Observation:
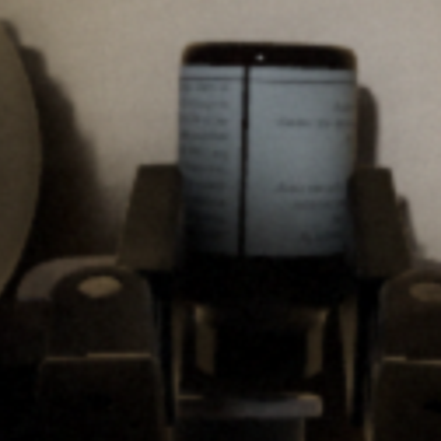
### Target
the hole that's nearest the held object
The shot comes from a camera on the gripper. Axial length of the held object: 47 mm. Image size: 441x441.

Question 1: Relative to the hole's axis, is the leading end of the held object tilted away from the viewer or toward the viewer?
away
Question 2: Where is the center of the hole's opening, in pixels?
(236, 395)
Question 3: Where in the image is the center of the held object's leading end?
(258, 368)
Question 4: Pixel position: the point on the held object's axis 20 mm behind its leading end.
(263, 232)
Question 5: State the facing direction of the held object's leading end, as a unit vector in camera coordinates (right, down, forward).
[-0.03, 1.00, 0.07]
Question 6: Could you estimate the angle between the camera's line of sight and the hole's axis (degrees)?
87
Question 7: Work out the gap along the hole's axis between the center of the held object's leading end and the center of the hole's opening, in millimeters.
4.0
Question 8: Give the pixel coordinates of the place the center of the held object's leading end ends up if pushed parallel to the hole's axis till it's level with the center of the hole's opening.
(258, 395)
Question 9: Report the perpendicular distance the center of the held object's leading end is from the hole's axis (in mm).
3.2
